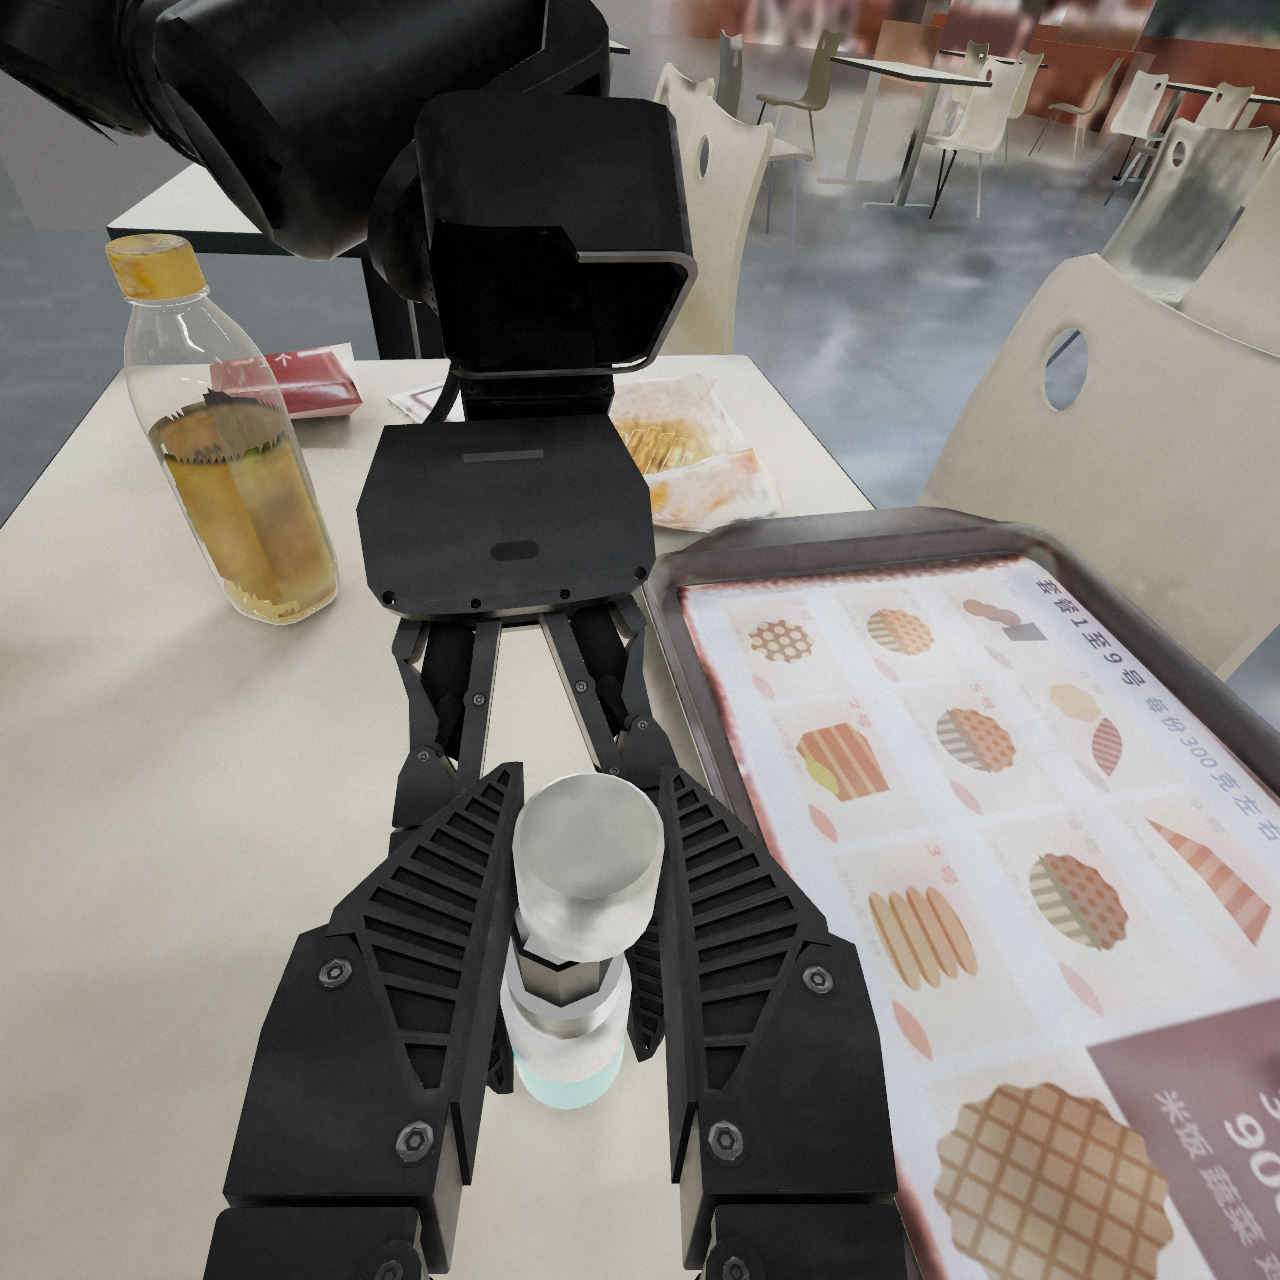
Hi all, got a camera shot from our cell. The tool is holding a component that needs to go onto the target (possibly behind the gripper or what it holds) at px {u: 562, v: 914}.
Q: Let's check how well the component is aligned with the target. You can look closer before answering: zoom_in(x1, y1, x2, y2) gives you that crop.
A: zoom_in(500, 780, 760, 1040)
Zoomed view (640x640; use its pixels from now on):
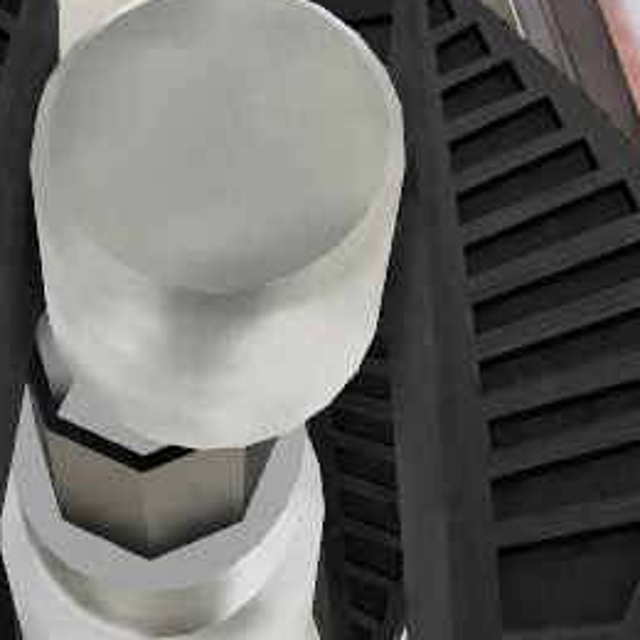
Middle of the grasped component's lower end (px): [215, 276]
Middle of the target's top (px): [153, 331]
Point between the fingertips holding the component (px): [224, 76]
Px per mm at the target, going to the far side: 10.6
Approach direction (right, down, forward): [-0.06, 0.72, 0.70]
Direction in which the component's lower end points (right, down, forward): [-0.07, 0.73, 0.68]
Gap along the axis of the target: 8 mm
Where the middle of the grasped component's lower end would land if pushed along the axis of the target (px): [215, 314]
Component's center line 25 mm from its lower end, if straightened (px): [216, 135]
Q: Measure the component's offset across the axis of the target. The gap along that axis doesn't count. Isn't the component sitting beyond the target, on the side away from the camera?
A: Yes
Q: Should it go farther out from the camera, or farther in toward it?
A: Farther in toward the camera, 1 mm.
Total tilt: 1°
